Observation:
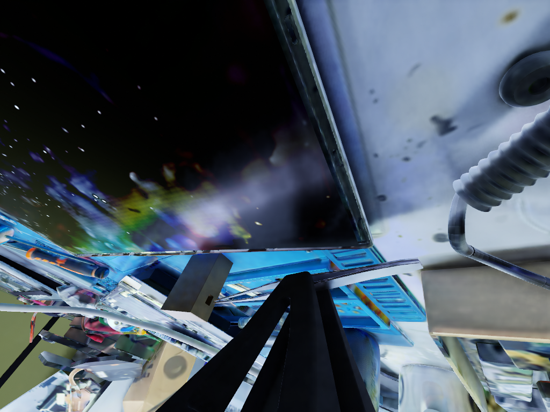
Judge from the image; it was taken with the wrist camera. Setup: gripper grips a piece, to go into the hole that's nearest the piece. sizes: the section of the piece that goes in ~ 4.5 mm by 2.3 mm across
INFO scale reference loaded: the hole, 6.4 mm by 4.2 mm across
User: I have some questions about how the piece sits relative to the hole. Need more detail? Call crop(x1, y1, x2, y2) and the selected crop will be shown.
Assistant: crop(160, 260, 260, 360)
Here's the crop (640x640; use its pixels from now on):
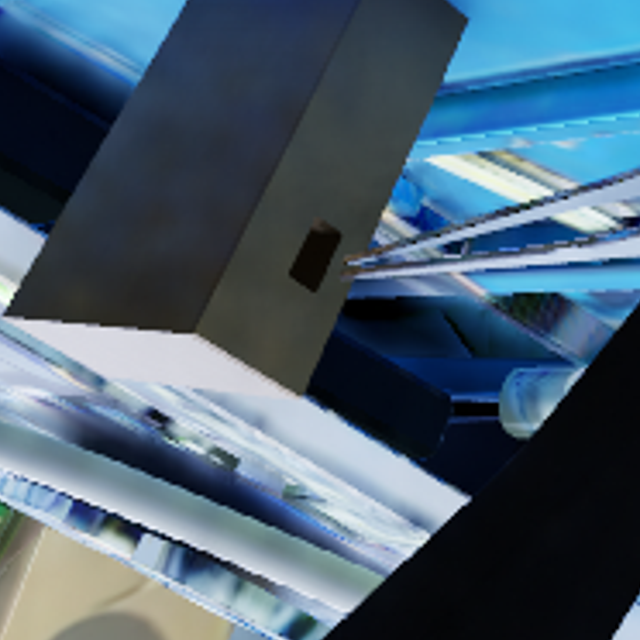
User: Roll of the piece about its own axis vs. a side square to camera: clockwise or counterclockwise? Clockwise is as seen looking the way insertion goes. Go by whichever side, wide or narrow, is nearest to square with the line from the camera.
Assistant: Clockwise
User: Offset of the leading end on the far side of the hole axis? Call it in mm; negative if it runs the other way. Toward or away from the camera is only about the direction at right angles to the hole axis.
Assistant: 1
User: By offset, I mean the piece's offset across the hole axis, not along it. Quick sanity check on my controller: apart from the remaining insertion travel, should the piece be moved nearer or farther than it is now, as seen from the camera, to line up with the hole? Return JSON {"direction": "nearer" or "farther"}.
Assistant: {"direction": "nearer"}
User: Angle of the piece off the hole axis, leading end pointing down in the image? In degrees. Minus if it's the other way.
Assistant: 8
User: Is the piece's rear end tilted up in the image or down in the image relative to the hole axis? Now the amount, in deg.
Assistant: Up, 8 deg
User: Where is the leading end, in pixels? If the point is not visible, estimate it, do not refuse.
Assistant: x=343, y=268
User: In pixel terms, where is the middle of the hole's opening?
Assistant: x=316, y=254
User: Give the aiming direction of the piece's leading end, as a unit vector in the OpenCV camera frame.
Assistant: [-0.77, 0.34, 0.54]
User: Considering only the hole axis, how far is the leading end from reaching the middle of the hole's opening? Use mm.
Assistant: 4 mm
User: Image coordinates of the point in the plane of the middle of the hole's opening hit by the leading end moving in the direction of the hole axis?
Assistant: x=320, y=267
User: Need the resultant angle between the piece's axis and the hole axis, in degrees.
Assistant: 8 deg
